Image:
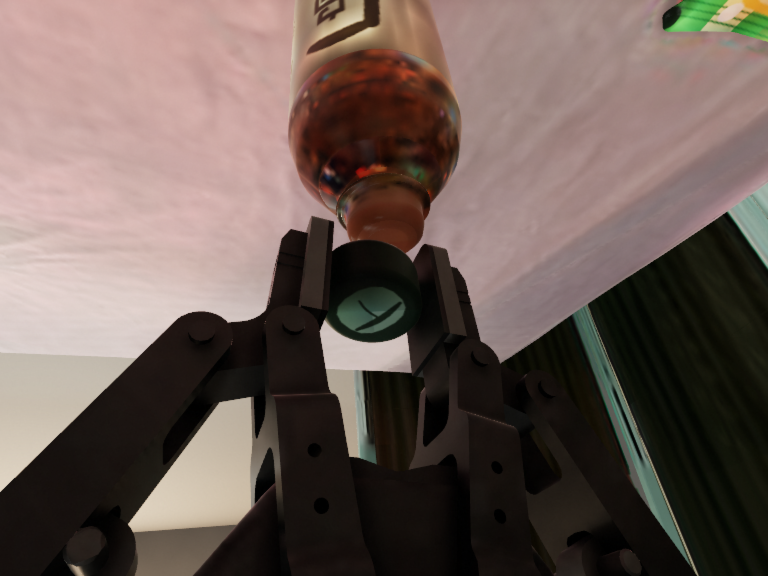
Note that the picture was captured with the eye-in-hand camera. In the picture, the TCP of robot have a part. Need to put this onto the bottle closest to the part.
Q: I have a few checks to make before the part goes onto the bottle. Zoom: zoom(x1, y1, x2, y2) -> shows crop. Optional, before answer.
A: zoom(290, 150, 490, 350)
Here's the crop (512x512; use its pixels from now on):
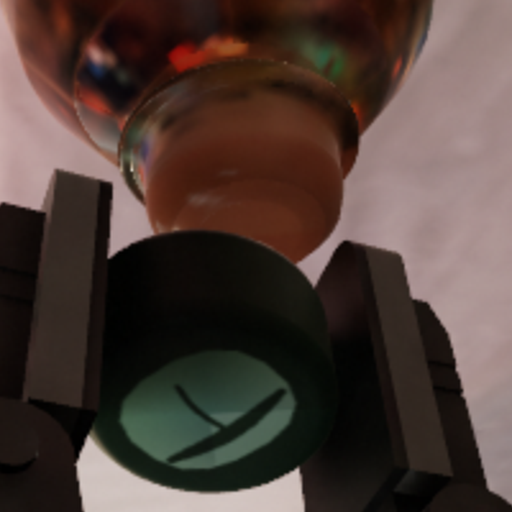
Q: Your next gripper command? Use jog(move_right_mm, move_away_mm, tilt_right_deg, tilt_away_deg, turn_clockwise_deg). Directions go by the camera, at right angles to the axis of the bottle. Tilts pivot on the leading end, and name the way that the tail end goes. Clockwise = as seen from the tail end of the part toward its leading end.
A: jog(7.3, 0.1, 1, 14, 0)
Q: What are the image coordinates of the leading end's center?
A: (201, 321)
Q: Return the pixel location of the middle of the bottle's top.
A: (250, 237)
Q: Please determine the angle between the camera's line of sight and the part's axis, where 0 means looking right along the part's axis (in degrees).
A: 41
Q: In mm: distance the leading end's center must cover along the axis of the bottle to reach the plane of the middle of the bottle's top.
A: 12.2 mm
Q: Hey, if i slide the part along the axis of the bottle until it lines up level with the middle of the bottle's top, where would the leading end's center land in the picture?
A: (193, 243)
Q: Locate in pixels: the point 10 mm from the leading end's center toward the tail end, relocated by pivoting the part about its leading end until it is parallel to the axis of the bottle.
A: (208, 390)
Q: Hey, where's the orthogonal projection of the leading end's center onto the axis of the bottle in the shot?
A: (260, 314)
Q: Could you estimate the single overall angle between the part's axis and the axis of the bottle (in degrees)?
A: 14
